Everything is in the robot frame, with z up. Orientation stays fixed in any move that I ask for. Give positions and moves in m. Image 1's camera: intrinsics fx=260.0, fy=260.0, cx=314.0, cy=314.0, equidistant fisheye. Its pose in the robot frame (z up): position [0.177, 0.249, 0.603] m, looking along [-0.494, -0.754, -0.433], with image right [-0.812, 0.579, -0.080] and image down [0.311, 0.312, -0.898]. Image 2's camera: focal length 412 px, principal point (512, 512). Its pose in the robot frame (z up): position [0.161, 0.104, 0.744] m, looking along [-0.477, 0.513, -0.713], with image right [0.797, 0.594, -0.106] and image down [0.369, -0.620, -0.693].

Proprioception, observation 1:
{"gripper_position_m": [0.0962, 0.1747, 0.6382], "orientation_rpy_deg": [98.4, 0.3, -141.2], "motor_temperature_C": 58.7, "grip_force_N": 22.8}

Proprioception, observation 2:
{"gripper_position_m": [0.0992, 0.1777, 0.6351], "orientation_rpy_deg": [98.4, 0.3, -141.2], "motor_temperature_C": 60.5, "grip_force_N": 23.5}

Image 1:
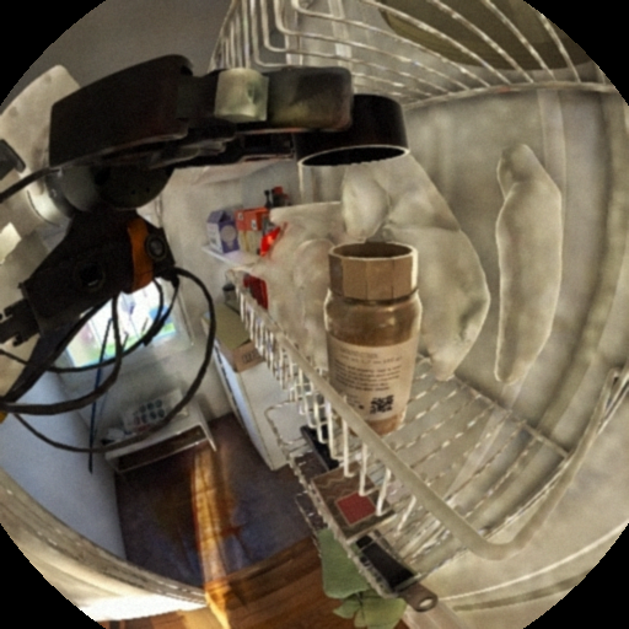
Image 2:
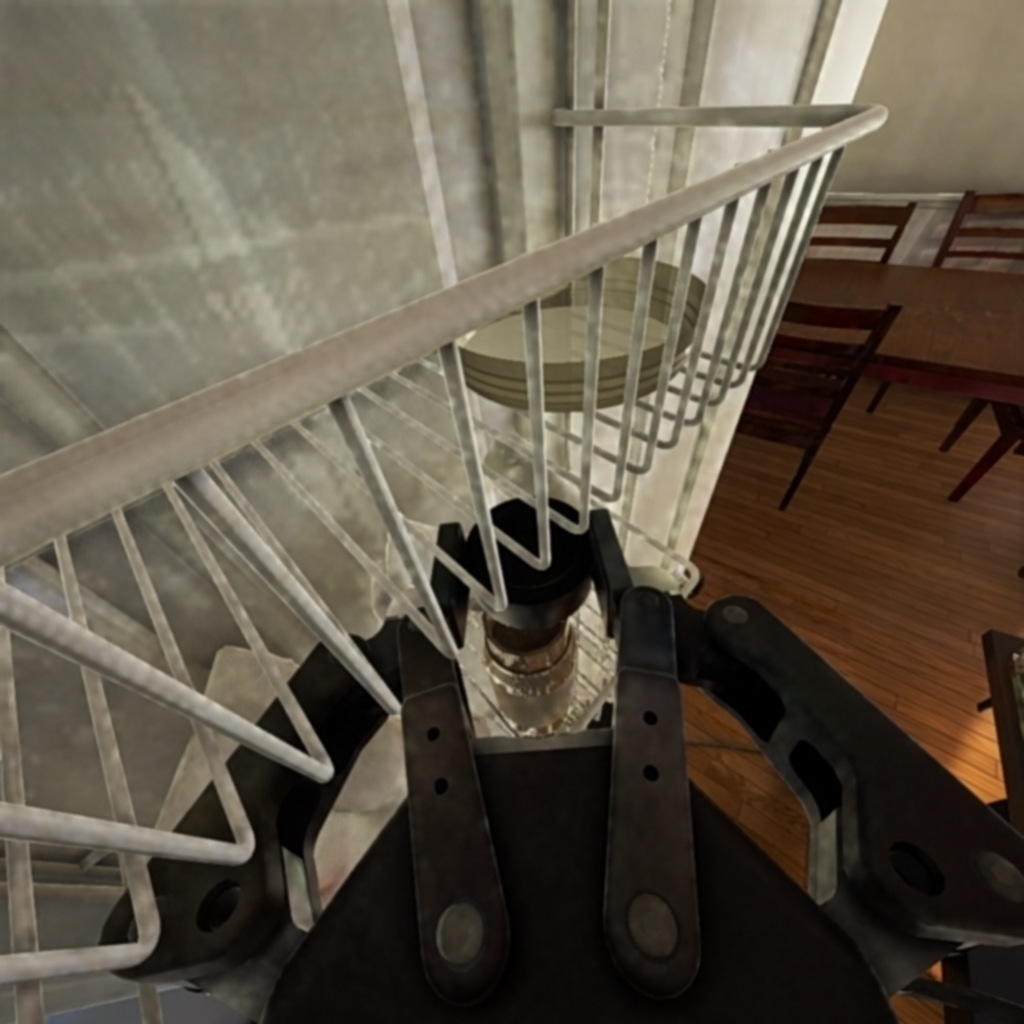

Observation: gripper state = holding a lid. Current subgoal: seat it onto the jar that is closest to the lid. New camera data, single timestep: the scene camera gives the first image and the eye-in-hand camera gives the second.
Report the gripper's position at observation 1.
[0.0962, 0.1747, 0.6382]
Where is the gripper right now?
[0.0992, 0.1777, 0.6351]
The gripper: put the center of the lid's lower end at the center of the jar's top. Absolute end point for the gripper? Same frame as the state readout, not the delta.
[0.0914, 0.1784, 0.5963]
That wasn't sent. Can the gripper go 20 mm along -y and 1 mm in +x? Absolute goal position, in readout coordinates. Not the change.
[0.1002, 0.1577, 0.6351]
